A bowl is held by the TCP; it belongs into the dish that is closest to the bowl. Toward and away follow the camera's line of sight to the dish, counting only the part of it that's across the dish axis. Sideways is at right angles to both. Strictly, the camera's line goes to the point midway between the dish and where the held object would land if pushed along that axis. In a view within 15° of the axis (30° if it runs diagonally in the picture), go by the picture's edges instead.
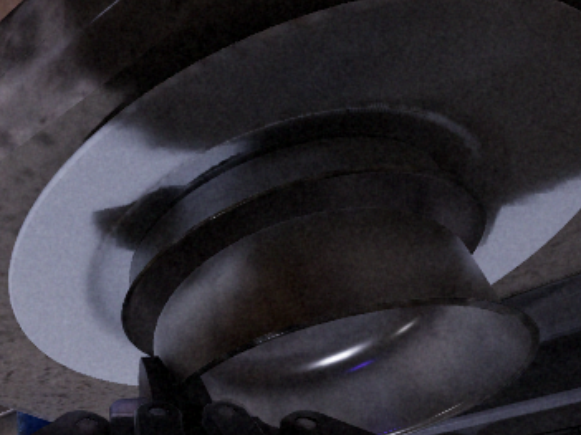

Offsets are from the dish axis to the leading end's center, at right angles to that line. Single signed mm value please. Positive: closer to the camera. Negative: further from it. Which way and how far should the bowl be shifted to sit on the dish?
-16.6
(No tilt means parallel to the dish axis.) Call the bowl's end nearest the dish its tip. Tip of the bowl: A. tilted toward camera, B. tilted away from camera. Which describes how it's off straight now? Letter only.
B
